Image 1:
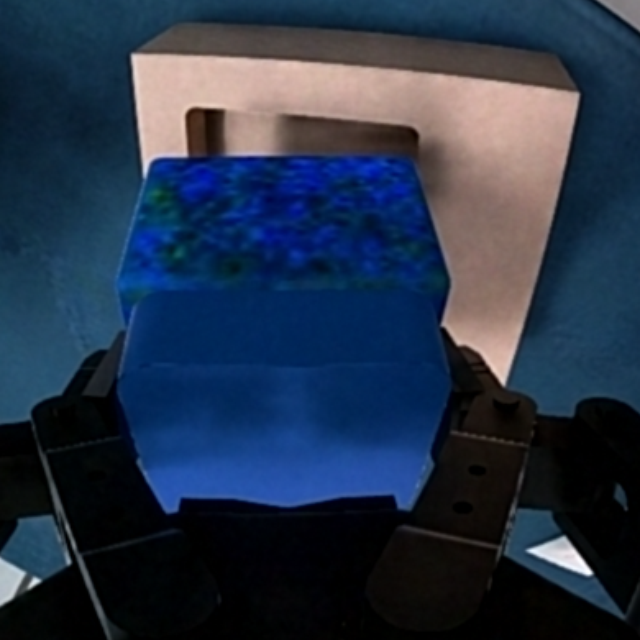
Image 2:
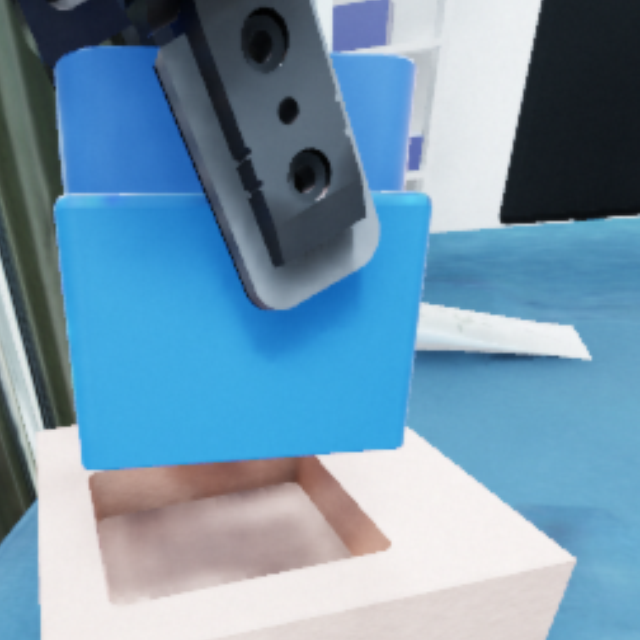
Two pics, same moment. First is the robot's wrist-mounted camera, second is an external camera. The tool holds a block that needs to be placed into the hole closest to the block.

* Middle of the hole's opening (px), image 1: (297, 219)
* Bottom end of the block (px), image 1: (281, 258)
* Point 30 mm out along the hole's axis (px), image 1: (273, 279)
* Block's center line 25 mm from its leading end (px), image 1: (282, 327)
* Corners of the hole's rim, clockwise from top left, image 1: (184, 106), (421, 127), (396, 320), (199, 292)
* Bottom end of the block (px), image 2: (215, 433)
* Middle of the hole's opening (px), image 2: (219, 506)
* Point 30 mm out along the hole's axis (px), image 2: (211, 391)
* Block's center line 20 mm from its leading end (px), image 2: (214, 341)
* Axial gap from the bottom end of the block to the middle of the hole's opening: 20.0 mm
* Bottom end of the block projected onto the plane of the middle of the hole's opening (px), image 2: (221, 505)
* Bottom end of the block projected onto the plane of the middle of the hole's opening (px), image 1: (297, 220)
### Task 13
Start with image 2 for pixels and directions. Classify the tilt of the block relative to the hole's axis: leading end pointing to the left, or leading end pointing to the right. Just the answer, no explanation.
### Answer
Left
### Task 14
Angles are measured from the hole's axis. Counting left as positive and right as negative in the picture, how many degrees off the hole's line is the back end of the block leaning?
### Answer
-4°
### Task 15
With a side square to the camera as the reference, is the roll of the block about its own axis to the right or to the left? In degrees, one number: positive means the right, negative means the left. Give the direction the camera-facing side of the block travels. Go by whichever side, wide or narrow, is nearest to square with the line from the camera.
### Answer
13
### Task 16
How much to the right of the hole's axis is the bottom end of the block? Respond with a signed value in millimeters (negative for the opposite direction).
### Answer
0.3
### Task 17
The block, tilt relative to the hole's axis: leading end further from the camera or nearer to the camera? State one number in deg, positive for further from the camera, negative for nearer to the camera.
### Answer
-14
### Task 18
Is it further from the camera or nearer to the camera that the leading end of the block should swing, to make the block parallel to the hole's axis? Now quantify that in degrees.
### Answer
14° further
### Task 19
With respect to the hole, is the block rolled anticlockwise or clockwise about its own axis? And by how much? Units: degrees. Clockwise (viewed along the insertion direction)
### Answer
1° clockwise
